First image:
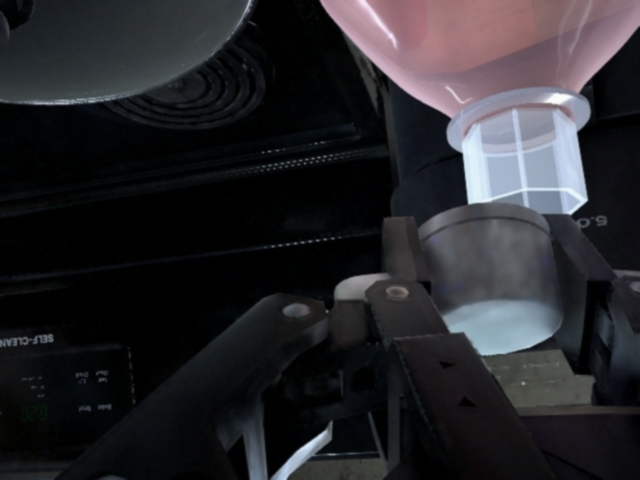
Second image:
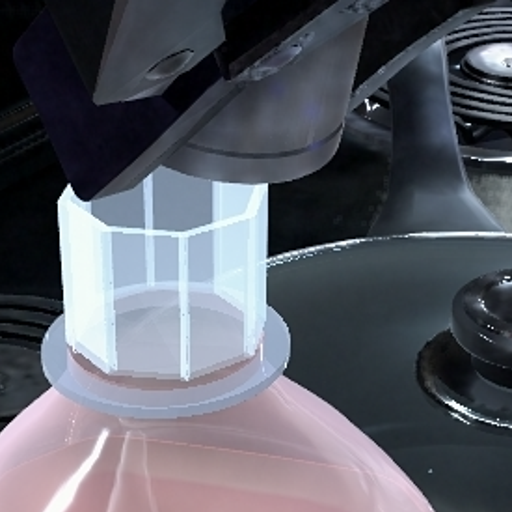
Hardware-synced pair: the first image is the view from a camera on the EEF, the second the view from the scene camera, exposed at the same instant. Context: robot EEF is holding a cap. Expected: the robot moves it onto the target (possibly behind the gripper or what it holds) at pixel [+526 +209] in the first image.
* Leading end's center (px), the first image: (478, 239)
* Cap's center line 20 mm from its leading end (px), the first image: (490, 315)
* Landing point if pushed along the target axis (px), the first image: (475, 215)
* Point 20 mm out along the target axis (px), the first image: (538, 292)
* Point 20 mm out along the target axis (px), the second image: (161, 33)
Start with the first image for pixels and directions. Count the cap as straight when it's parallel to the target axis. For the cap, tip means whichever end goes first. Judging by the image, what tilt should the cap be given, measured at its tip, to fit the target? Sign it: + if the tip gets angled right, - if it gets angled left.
2°
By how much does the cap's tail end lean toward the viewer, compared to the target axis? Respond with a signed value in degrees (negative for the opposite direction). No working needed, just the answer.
14
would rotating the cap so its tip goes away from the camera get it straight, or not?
no
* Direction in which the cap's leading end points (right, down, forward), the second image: [-0.20, 0.71, 0.68]
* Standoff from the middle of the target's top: 6 mm
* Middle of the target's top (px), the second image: (164, 190)
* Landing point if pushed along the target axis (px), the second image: (220, 160)
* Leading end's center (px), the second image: (220, 116)
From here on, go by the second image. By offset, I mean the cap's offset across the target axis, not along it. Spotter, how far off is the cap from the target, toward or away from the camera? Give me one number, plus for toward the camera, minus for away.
-9 mm
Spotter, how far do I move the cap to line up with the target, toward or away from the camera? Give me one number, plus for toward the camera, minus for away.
+9 mm
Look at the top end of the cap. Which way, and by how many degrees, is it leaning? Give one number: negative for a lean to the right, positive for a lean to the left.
-10°
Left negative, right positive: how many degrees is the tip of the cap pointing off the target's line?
-10°
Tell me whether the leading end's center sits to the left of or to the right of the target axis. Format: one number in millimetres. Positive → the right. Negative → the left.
7
